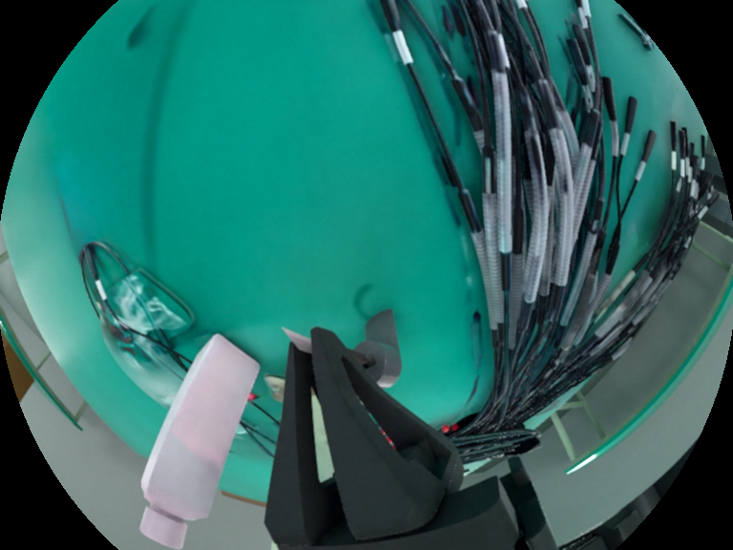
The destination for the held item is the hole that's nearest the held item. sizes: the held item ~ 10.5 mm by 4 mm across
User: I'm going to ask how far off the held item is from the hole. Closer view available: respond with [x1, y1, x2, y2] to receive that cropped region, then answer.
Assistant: [320, 310, 420, 410]
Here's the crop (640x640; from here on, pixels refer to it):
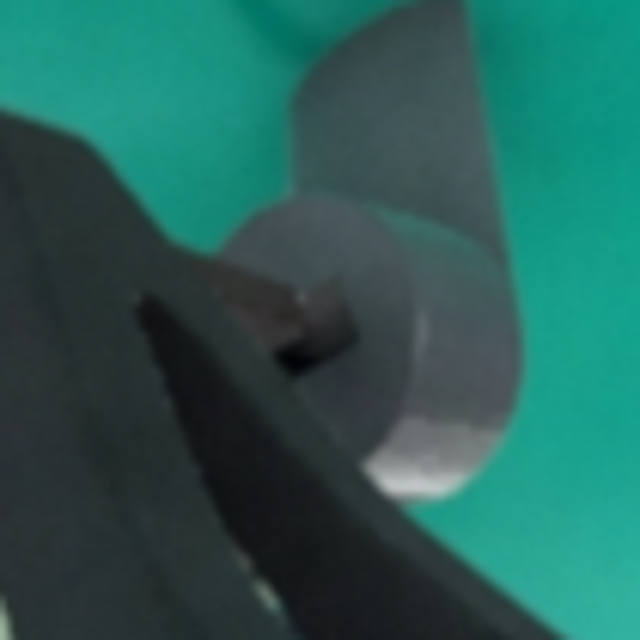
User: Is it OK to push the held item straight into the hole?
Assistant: Not yet. Swing the held item's back end 3° down in the image and 11° away from the camera, pivoting on its leading end. Then slide it straight in.
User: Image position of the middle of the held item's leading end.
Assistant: (261, 336)
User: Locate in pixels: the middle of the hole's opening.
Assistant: (293, 341)
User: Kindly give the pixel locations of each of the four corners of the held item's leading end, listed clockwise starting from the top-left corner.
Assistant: (205, 343), (303, 289), (319, 329), (219, 383)
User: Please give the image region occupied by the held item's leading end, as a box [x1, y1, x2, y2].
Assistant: [205, 289, 319, 383]
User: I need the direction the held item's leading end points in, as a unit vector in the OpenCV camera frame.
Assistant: [0.46, 0.44, 0.78]
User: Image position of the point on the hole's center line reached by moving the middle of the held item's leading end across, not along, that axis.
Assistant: (265, 335)
